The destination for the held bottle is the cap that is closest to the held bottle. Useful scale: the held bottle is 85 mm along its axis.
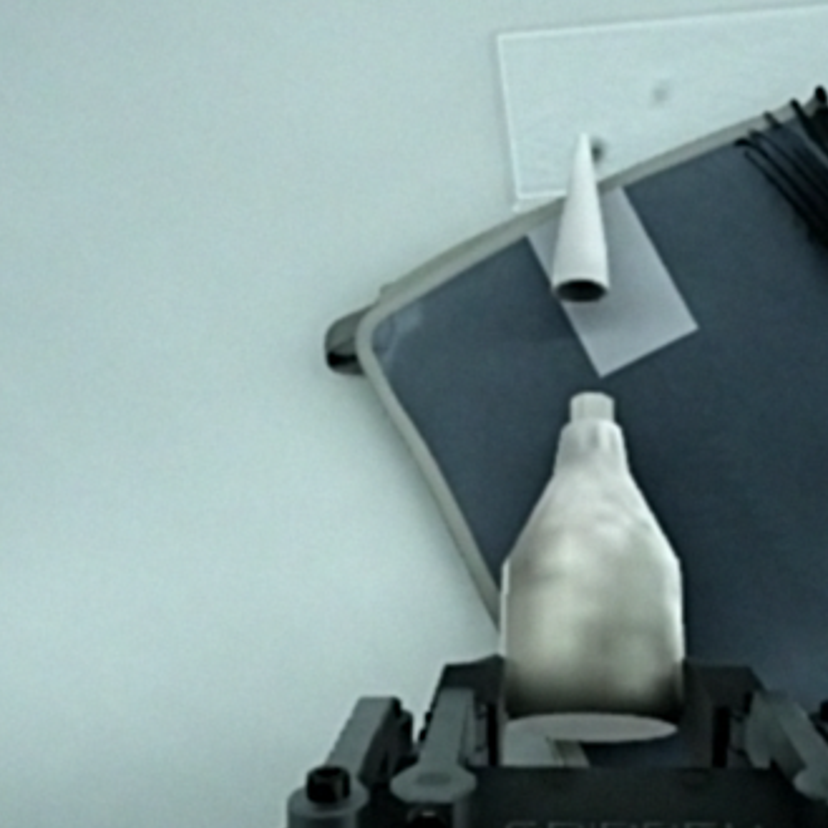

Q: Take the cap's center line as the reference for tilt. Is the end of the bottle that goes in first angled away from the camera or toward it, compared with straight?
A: away
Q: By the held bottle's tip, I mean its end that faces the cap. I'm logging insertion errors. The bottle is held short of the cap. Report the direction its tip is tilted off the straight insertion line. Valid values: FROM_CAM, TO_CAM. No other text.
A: FROM_CAM
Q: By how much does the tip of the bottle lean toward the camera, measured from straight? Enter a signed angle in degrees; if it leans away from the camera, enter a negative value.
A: -8°
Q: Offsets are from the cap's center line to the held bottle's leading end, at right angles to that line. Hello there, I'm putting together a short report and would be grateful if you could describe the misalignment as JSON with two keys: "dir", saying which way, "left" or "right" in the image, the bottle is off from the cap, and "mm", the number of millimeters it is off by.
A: {"dir": "right", "mm": 3.5}
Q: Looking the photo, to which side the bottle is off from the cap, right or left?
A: Right
